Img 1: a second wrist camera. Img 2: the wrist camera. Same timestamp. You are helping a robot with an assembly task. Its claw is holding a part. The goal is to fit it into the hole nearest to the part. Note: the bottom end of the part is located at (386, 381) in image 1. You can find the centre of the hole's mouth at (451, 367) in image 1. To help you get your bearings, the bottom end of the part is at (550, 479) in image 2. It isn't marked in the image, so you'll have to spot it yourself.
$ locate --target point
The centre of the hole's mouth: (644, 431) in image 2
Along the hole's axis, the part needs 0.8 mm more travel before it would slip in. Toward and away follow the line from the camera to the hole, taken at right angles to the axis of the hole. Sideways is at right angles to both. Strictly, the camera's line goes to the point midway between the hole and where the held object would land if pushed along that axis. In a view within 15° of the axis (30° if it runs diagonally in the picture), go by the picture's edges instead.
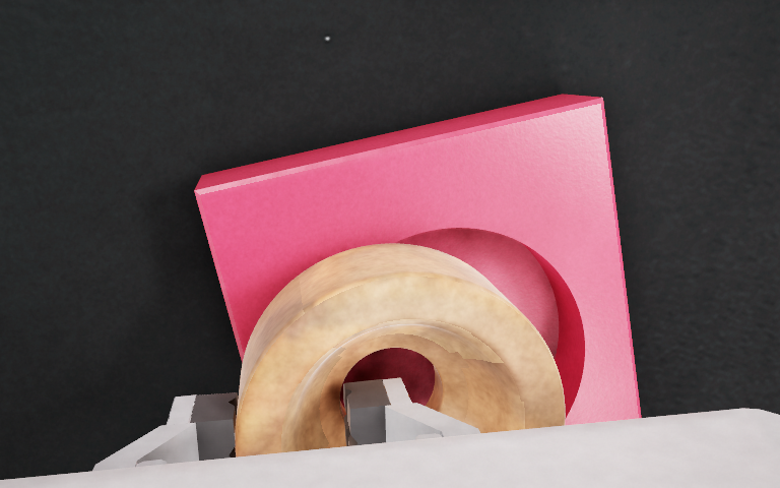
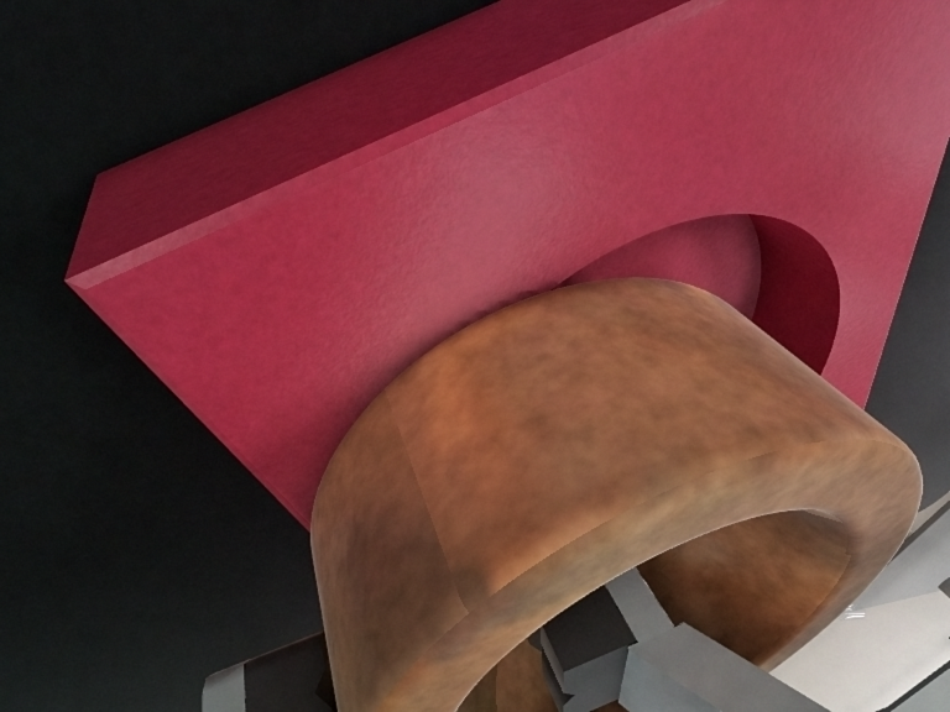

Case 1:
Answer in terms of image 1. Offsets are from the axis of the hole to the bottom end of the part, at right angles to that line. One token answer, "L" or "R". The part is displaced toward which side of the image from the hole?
L
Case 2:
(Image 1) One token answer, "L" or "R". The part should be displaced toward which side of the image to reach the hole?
R
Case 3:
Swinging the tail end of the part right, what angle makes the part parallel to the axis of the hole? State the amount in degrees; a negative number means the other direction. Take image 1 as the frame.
1
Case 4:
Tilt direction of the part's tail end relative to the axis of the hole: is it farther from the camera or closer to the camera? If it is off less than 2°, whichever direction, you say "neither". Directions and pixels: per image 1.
neither
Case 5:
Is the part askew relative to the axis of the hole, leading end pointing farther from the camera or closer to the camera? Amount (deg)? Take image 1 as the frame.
farther, 1°
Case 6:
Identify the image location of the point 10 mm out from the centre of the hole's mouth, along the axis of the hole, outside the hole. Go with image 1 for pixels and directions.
(460, 382)
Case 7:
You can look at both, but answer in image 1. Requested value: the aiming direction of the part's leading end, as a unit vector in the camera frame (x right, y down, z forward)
[-0.16, -0.23, 0.96]
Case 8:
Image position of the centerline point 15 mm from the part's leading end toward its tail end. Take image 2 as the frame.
(595, 556)
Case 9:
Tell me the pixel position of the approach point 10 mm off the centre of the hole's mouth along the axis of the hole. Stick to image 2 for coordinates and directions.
(681, 473)
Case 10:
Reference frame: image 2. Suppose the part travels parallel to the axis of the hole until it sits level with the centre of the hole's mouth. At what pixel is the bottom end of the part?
(548, 476)
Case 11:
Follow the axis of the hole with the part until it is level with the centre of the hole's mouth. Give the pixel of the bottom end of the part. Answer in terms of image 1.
(385, 380)
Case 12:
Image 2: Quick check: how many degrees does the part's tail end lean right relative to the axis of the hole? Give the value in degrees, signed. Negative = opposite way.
-1
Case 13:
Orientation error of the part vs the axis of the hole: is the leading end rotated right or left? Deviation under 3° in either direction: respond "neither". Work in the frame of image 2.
neither
